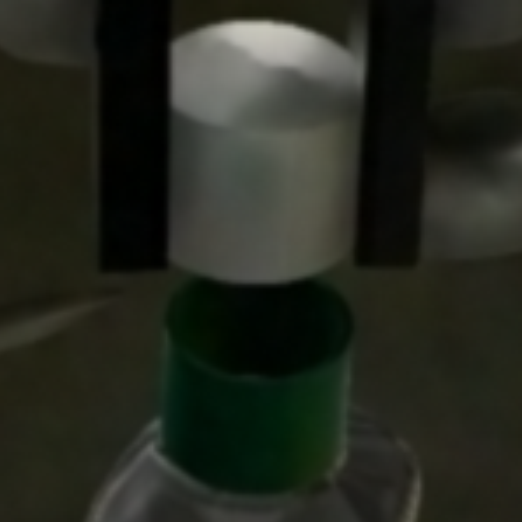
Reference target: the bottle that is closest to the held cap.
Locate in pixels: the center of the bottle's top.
(259, 321)

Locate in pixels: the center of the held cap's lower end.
(250, 223)

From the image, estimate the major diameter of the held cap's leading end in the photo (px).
215 px

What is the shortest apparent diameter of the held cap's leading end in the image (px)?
120 px

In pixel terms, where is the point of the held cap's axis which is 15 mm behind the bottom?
(257, 105)

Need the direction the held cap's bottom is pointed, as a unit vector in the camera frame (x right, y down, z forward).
[-0.04, 0.83, 0.55]

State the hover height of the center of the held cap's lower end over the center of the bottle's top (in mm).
12.2 mm

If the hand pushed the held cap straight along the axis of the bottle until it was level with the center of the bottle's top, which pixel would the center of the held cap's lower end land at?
(245, 309)

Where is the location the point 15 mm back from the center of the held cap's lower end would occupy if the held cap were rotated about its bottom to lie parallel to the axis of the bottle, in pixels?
(256, 114)

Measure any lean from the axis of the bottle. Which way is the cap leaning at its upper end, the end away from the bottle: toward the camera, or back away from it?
Back away from it

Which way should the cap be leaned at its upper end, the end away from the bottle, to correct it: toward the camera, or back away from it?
Toward the camera

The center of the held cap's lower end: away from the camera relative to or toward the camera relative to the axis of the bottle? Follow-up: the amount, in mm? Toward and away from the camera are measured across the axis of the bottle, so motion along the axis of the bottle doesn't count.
away, 1.8 mm

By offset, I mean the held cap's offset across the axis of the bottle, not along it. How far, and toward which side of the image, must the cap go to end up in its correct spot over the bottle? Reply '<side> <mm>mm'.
right 1.5mm

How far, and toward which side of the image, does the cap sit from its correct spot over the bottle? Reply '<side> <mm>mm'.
left 1.5mm

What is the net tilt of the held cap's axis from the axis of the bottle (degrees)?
6 degrees
